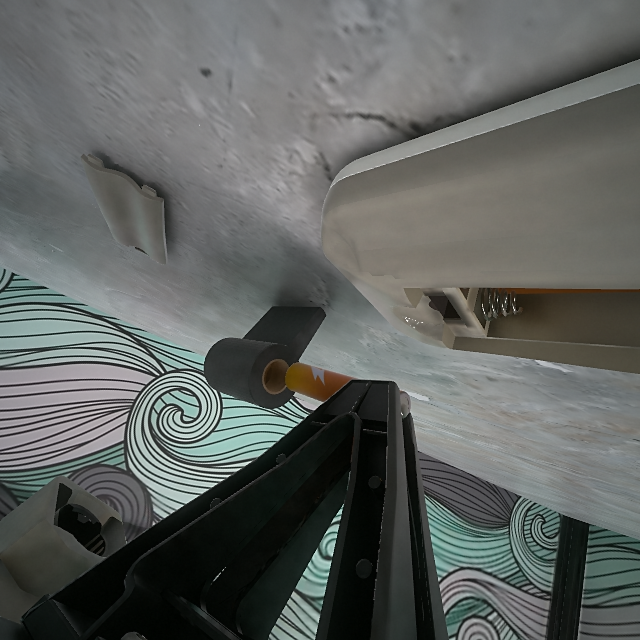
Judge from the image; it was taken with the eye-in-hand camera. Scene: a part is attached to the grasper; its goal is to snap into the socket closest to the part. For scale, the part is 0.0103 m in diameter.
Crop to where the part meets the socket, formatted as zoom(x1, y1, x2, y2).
zoom(240, 330, 350, 440)
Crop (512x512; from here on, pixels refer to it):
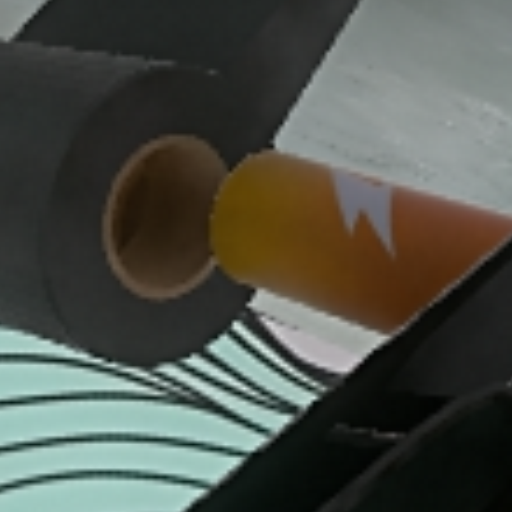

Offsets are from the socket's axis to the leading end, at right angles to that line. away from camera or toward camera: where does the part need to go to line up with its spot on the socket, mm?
toward camera, 3.0 mm

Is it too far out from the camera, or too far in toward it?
Too far out from the camera, 3.0 mm.

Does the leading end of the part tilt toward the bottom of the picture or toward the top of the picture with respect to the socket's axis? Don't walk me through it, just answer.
up

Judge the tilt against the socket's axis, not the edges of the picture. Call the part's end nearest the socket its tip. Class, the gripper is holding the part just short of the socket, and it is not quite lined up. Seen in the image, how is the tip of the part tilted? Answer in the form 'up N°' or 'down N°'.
up 3°

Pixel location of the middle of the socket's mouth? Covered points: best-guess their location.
(171, 216)

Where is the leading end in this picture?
(255, 214)

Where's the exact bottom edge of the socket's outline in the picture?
(152, 289)

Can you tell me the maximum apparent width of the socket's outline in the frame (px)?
147

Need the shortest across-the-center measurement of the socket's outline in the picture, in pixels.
111

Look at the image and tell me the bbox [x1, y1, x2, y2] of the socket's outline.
[111, 144, 227, 289]

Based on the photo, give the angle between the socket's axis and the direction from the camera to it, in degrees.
40

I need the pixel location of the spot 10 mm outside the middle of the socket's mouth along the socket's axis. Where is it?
(256, 237)

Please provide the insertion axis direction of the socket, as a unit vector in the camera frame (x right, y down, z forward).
[-0.71, -0.04, 0.70]

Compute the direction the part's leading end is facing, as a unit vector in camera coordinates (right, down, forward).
[-0.72, -0.10, 0.69]

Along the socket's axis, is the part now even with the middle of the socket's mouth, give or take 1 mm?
no

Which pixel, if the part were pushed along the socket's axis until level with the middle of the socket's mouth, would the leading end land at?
(204, 203)
